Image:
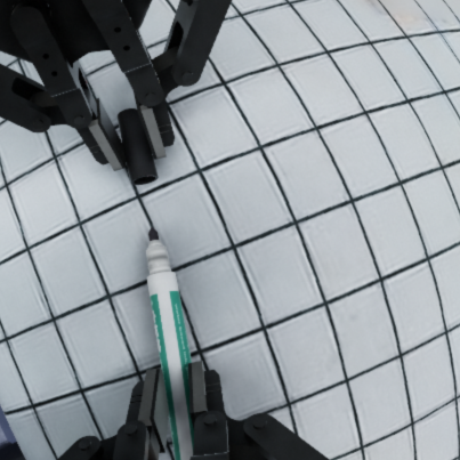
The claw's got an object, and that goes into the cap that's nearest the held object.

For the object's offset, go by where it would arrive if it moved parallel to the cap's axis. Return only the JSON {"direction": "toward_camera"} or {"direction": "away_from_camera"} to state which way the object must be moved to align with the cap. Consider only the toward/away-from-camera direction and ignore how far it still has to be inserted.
{"direction": "away_from_camera"}

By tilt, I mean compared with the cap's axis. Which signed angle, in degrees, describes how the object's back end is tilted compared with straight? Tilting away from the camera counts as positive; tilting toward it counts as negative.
-8°

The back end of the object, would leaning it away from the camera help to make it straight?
Yes

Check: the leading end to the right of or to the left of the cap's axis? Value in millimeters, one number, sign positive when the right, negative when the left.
-2

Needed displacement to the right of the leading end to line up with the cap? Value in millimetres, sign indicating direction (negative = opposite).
2

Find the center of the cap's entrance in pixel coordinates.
(144, 180)

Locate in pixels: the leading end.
(151, 227)

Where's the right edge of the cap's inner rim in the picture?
(155, 177)

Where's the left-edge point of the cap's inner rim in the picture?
(133, 182)

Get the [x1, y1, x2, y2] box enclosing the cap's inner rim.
[133, 176, 155, 184]

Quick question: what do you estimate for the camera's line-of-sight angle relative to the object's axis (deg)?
71 deg

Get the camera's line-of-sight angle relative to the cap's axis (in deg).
72 deg

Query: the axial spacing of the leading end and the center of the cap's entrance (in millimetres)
28 mm

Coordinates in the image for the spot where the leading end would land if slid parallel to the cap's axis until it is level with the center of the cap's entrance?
(140, 178)
